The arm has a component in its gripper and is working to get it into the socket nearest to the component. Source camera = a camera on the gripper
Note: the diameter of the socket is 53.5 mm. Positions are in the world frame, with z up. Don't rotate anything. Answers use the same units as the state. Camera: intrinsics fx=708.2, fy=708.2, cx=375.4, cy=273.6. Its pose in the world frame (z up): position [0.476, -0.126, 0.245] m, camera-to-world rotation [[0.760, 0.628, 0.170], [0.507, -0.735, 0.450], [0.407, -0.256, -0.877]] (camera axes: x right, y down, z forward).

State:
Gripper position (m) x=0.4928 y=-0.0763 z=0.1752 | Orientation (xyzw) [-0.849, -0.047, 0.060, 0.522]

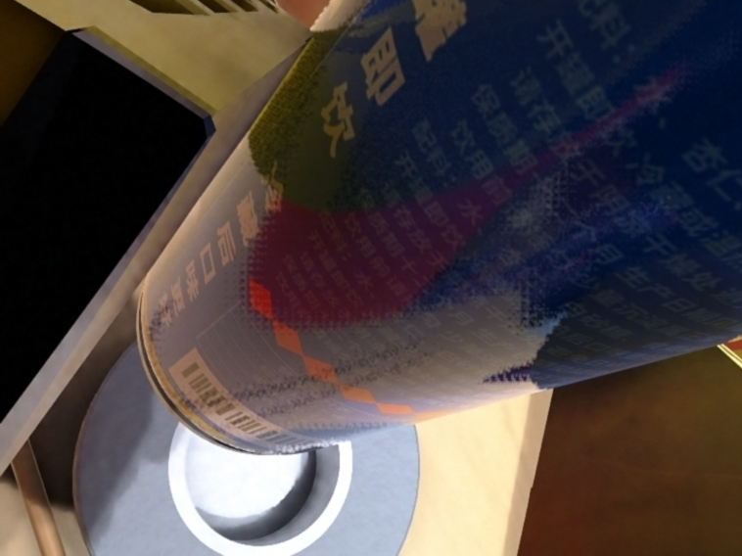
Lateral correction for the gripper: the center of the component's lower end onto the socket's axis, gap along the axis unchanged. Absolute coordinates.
x=0.5303 y=-0.0792 z=0.1752
